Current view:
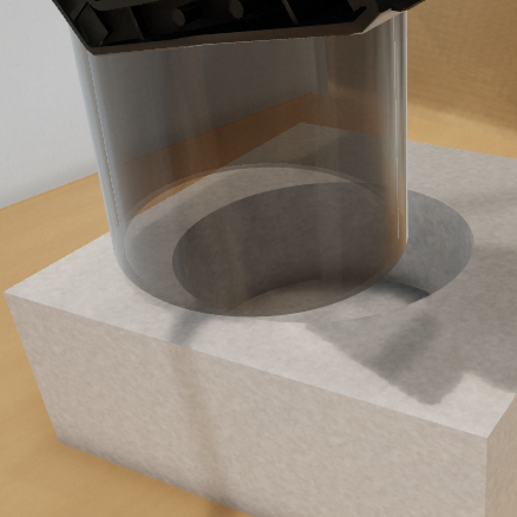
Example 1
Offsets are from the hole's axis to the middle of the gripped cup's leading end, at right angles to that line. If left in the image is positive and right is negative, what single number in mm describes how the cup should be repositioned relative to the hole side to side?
-15 mm

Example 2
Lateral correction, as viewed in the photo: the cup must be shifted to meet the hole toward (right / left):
Right

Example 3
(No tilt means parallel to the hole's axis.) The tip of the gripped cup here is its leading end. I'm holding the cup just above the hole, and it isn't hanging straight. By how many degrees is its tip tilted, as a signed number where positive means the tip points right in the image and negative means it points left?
-3°

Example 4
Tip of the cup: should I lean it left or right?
Right.

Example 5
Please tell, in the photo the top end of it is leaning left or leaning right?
right

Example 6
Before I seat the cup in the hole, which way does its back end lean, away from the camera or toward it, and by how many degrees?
Toward the camera, by 5 degrees.
